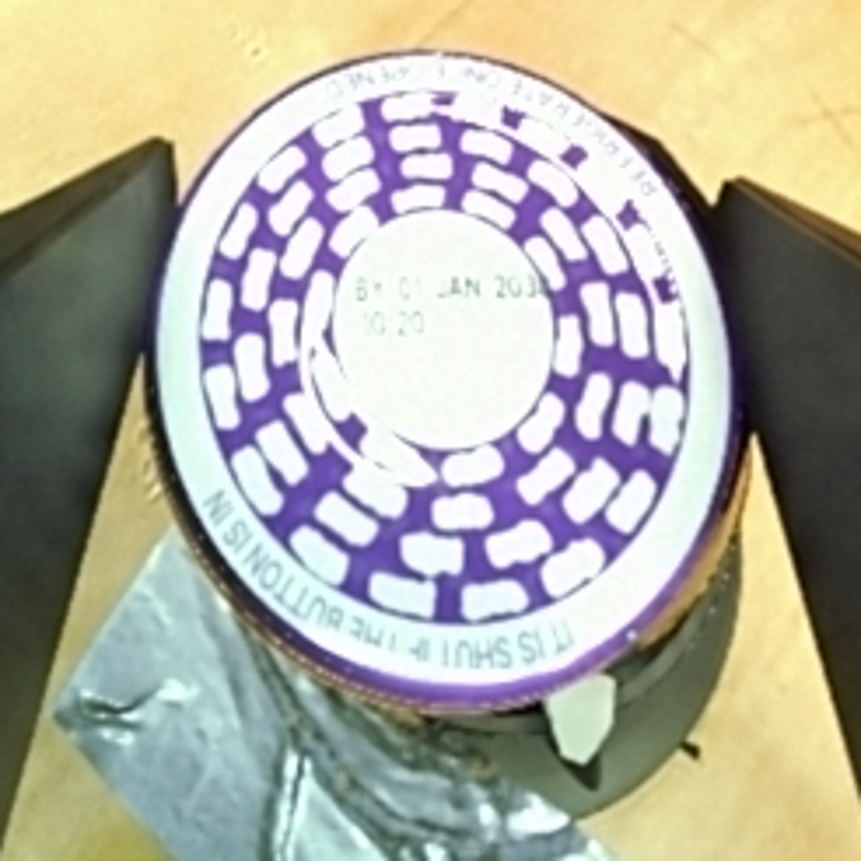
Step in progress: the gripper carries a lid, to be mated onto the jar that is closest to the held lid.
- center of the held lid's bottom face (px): (435, 337)
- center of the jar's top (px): (514, 307)
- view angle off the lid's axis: 14°
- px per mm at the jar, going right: 8.1
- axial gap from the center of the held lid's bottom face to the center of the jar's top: 7 mm
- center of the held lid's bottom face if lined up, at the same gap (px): (518, 289)
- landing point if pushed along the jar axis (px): (435, 354)
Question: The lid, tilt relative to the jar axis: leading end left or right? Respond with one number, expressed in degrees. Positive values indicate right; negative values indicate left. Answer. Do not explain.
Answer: -6
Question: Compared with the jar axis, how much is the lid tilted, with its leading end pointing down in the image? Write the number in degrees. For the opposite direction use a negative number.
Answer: -2
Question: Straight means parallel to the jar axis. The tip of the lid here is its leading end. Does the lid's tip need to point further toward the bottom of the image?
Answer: Yes
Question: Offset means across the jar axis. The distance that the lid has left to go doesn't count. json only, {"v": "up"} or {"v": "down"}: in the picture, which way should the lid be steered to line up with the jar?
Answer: {"v": "up"}
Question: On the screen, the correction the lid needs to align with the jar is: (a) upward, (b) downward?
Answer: (a) upward
